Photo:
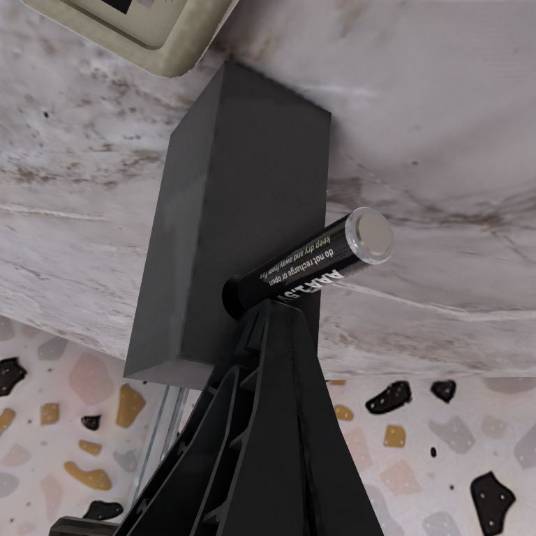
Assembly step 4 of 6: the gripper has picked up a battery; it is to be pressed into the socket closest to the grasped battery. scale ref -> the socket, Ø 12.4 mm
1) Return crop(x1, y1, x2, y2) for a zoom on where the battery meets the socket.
crop(190, 180, 370, 360)
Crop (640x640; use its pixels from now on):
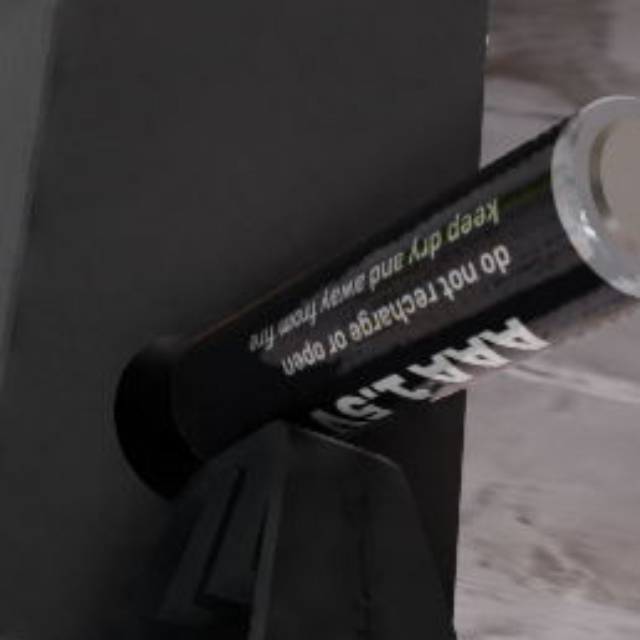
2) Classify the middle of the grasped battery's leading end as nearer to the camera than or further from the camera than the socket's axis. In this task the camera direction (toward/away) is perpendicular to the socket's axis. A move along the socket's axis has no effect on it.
further
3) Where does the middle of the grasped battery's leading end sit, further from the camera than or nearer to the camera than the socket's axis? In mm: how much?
further, 1.6 mm
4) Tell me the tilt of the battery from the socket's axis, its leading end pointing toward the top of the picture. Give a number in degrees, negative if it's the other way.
-1
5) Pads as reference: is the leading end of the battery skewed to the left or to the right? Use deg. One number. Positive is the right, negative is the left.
-1
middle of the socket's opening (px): [194, 420]
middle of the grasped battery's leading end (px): [226, 408]
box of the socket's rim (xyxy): [114, 334, 271, 508]
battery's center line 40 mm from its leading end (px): [596, 219]
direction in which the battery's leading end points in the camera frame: [-0.50, 0.29, 0.82]
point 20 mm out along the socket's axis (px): [350, 347]
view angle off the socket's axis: 31°
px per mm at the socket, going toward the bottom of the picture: 14.4
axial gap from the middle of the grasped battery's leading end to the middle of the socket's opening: 1.8 mm
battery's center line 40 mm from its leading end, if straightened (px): [605, 230]
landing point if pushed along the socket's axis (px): [213, 414]
